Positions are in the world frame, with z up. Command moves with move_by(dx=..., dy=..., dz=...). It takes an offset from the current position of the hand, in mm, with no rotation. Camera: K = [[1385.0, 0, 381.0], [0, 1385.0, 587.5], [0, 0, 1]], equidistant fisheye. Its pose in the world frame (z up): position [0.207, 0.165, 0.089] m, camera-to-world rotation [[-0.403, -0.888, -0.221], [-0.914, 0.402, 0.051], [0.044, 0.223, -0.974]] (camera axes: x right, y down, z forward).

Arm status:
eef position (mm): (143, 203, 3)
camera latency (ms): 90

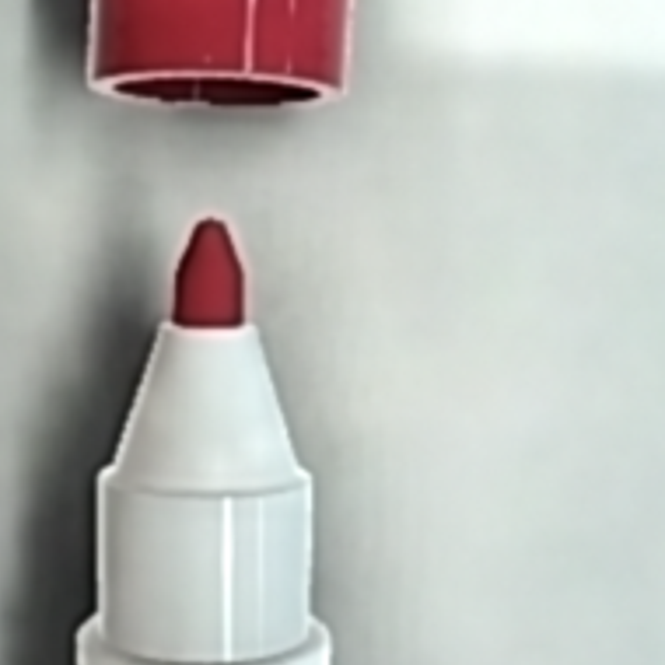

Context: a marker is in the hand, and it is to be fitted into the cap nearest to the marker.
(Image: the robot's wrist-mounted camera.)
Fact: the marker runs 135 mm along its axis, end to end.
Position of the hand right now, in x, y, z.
(143, 203, 3)
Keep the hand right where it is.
move_by(dx=0, dy=0, dz=0)
